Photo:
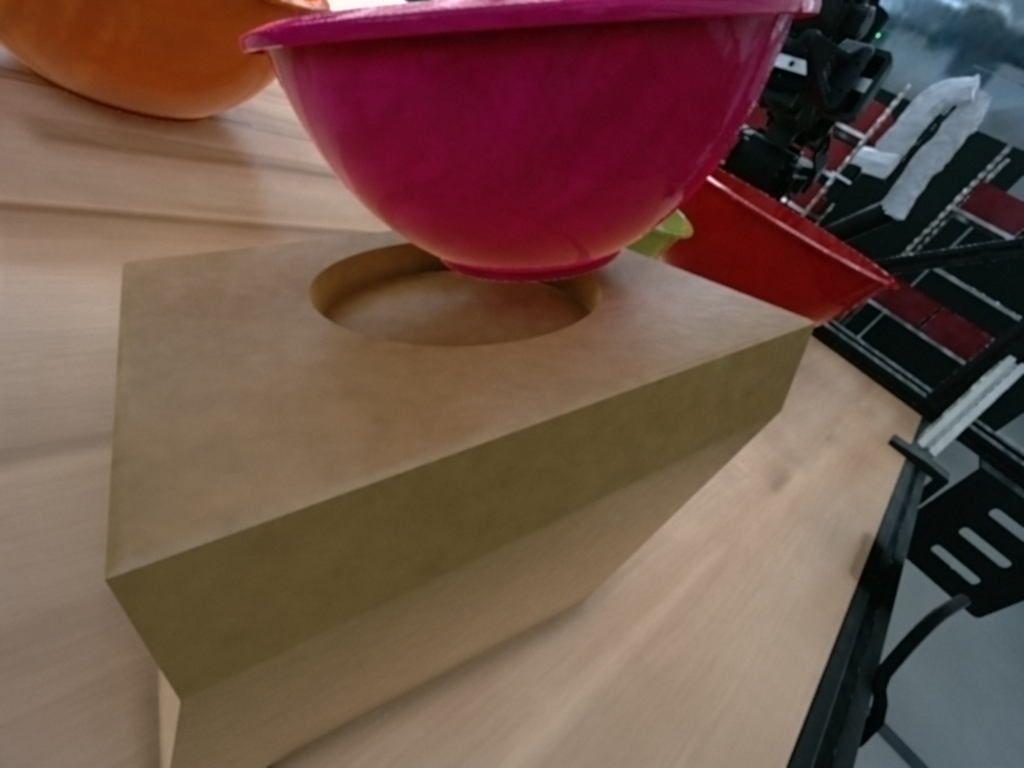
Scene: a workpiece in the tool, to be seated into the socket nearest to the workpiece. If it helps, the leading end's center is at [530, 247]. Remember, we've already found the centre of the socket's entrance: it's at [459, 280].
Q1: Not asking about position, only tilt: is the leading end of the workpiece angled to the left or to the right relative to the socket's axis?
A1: Right

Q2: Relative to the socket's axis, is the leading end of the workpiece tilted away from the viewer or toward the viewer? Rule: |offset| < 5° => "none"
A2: none

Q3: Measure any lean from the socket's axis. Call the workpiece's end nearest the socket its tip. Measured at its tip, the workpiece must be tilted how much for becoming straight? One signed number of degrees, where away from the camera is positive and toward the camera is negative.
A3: -2°

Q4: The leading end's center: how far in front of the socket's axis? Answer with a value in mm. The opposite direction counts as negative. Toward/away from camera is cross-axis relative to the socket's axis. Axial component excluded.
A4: -16.6

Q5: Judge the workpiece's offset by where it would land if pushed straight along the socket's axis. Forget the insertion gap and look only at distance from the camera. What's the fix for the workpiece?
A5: Move it toward the camera.

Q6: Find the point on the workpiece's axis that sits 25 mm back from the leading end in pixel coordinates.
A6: [526, 149]

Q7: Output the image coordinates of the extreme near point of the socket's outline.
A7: [446, 346]

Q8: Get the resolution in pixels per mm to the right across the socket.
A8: 4.0

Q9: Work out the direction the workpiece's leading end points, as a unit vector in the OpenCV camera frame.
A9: [0.05, 0.83, 0.55]

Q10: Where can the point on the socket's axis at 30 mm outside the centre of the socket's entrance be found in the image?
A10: [456, 150]

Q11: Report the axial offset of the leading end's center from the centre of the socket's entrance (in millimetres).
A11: 4.0

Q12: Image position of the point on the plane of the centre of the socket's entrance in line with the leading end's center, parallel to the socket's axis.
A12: [529, 261]

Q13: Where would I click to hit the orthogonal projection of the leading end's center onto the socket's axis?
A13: [458, 265]

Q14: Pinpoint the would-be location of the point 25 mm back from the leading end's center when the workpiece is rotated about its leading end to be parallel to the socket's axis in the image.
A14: [535, 149]

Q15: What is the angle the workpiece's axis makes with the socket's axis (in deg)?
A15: 5
